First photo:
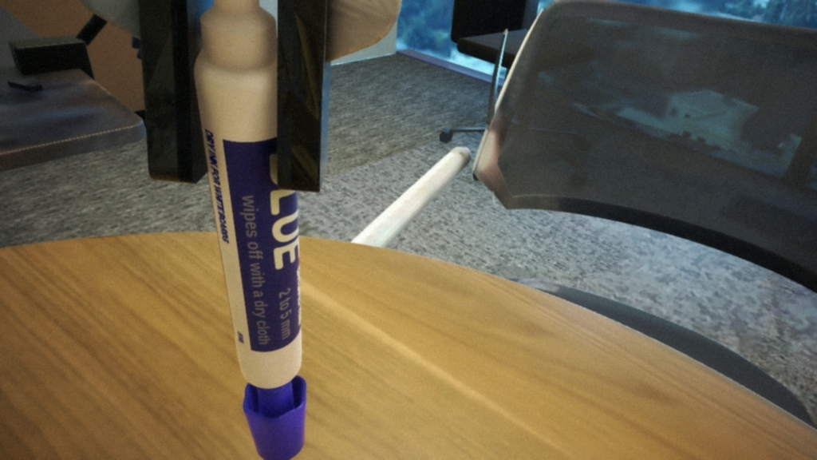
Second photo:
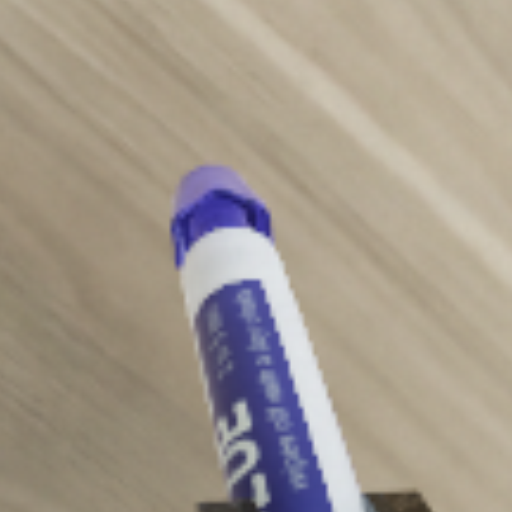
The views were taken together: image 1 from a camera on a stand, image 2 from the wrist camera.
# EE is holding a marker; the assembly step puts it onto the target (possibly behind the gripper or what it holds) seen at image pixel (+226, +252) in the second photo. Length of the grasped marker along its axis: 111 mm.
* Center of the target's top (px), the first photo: (273, 380)
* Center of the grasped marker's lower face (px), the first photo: (271, 362)
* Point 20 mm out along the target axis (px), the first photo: (268, 330)
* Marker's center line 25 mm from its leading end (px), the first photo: (265, 306)
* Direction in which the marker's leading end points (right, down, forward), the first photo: [-0.12, 0.74, 0.66]
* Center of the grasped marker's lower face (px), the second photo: (230, 270)
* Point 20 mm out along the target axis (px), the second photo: (238, 295)
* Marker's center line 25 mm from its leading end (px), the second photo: (253, 351)
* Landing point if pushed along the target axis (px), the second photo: (225, 254)
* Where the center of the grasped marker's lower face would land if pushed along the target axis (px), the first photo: (273, 381)

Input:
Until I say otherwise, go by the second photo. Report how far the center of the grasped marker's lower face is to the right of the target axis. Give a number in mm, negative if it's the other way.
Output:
-0.2

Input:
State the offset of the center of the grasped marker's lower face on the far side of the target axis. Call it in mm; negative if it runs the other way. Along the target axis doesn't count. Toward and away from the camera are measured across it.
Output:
0.3

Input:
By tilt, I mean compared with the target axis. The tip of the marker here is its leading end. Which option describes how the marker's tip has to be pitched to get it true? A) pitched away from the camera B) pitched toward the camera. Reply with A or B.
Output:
A

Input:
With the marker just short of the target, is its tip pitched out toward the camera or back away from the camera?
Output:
Out toward the camera

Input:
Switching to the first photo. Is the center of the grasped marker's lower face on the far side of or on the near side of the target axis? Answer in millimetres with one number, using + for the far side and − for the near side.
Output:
-0.3

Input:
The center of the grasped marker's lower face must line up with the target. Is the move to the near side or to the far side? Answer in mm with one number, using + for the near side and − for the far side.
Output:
-0.3
